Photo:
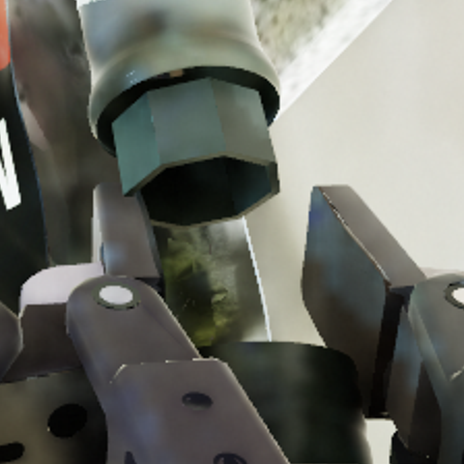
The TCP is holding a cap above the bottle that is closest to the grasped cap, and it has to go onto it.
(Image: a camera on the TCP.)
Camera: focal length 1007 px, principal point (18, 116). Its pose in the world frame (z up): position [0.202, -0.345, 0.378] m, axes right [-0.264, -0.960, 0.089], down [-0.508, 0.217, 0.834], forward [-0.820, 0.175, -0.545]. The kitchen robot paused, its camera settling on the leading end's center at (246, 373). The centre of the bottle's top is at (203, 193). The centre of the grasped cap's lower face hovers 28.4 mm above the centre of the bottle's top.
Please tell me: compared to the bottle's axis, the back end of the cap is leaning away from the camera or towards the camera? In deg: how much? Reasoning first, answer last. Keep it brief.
If it were straight, the cap would be seen about 73° from end-on
It's seen about 74° from end-on
Its back end leans 74 - 73 = 1° away from the camera, so its leading end points towards the camera
Answer: 1° away

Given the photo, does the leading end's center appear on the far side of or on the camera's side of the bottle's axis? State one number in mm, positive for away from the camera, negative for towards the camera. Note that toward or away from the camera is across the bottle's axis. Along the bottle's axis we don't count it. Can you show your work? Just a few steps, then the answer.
Leading end at (246, 373), bottle at (203, 193)
Gap along the axis ≈ 28.4 mm
Pushed straight on, it lands at (209, 203)
Its miss has a component of 11.9 px away from the camera
Scale that way ≈ 2.82 px/mm
Offset = 11.9 / 2.82 = 4.2 mm
Answer: +4.2

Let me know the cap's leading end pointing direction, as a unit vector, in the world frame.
[0.02, -0.10, -0.99]

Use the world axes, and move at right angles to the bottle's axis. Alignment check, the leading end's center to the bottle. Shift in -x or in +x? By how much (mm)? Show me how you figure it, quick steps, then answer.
Move right ≈ -0.6 mm, along [-0.02, -1.00, 0.00]
Move away from the camera ≈ -4.2 mm, along [-1.00, 0.02, 0.00]
x: -0.6 × -0.02 + -4.2 × -1.0 = 4.2 mm
Answer: 4.2 mm +x

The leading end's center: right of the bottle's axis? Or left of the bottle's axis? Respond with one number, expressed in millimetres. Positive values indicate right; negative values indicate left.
+0.6

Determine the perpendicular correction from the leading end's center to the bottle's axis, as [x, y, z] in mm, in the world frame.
[4.2, 0.5, 0.0]

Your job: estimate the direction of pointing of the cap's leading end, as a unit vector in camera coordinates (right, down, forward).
[0.01, -0.86, 0.51]
